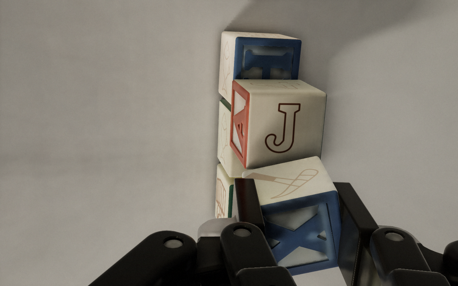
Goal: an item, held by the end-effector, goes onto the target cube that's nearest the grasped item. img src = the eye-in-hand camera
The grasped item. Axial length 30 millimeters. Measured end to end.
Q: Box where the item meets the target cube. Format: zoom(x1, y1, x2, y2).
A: zoom(210, 90, 370, 250)
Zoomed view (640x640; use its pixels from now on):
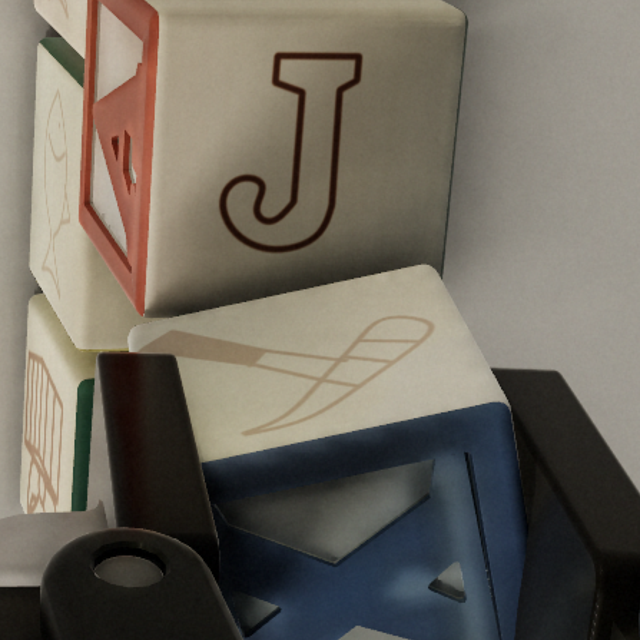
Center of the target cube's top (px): (207, 287)
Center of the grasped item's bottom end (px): (305, 425)
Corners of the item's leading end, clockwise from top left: (124, 322), (434, 256), (477, 523), (183, 584)
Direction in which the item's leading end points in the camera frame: [-0.04, -0.35, 0.94]
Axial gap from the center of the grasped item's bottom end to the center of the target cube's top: 32.9 mm
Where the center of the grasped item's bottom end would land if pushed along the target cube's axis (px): (212, 309)
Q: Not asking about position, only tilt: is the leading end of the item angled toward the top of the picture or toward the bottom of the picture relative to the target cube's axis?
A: Up
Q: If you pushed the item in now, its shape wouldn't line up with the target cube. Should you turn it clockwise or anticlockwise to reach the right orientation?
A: Turn it clockwise.
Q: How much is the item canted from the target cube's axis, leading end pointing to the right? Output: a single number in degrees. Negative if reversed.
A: 10
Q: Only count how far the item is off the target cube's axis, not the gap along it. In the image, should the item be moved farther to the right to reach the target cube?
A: No
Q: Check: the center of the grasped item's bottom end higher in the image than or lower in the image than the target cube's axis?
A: Lower
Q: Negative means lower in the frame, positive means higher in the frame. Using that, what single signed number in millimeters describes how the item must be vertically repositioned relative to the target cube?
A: +2.7 mm
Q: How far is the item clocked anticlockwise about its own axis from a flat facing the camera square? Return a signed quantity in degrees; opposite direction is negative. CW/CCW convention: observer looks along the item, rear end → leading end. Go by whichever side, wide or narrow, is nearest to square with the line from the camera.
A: -6
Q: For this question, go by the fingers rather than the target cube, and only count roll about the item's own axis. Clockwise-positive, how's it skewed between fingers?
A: -15°
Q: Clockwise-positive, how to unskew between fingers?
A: +15°
